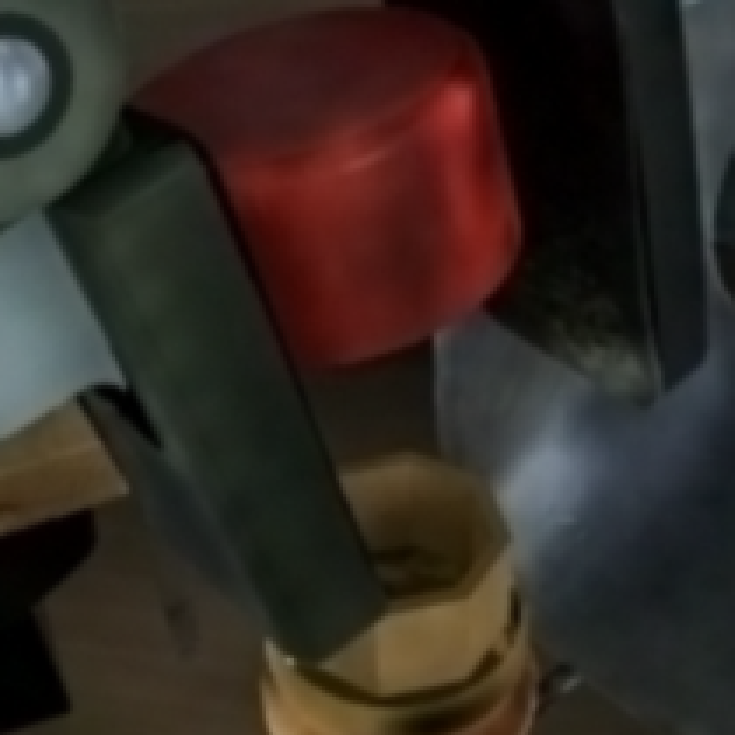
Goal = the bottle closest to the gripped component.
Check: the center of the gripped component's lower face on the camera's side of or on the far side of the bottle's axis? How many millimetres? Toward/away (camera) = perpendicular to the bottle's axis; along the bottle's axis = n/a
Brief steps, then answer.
Lower end at (342,255), bottle at (394,528)
Gap along the axis ≈ 26.6 mm
Pushed straight on, it lands at (368,533)
Its miss has a component of 3.8 px towards the camera
Scale that way ≈ 8.45 px/mm
Offset = 3.8 / 8.45 = 0.4 mm
Final answer: 0.4 mm to the camera's side

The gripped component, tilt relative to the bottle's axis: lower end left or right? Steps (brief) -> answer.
Lower end at (342,255)
10 mm back along its center line: (302,129)
If it were straight, that would be at (327,123)
The difference has a component of 25.3 px left
At about 15.82 px/mm, that's 25.3 / 15.82 = 1.6 mm
Its back end leans asin(1.6 / 10) = 9° that way, so its lower end points right
Final answer: right

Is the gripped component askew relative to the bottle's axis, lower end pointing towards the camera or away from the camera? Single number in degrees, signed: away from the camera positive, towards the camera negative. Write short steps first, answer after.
If it were straight, the gripped component would be seen about 59° from end-on
It's seen about 58° from end-on
Its back end leans 59 - 58 = 1° towards the camera, so its lower end points away from the camera
Final answer: 1

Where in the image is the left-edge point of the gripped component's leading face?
(170,296)

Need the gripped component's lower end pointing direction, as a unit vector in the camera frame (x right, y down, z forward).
[0.32, 0.64, 0.71]
